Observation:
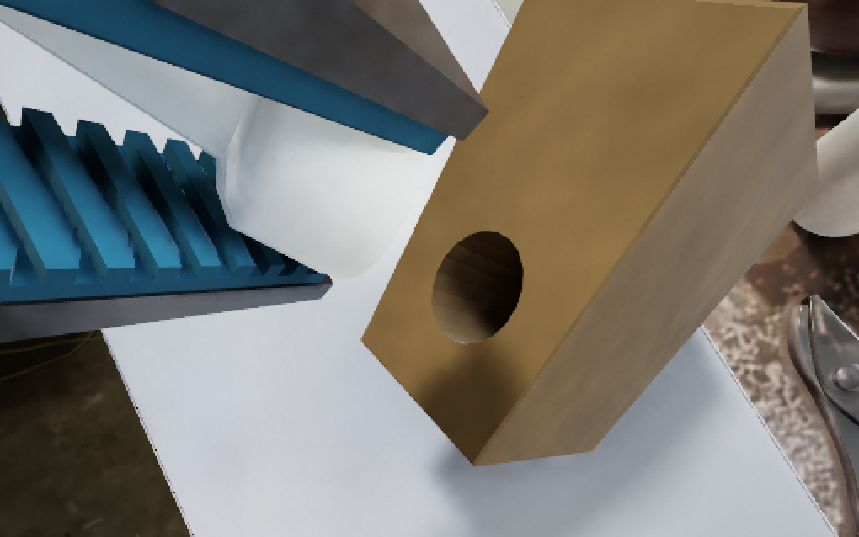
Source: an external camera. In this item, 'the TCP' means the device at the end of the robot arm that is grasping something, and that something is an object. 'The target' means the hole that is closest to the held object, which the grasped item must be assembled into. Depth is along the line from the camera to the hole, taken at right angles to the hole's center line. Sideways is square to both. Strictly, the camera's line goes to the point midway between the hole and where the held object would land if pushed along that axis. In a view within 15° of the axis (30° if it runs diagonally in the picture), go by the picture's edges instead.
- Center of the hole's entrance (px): (473, 288)
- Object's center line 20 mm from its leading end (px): (188, 86)
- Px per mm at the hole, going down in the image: 5.6
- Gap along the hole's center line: 33 mm
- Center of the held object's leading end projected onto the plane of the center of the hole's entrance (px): (516, 271)

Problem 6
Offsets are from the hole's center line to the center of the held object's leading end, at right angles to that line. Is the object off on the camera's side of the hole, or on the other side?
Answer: the camera's side

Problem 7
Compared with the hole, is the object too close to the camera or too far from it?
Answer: Too close

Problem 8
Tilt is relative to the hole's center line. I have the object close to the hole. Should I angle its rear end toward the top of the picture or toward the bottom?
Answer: Bottom

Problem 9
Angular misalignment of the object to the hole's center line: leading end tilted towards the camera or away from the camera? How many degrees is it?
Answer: Towards, 9.2°

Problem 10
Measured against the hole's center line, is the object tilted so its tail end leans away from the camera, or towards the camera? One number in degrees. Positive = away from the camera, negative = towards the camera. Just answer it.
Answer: 9.2
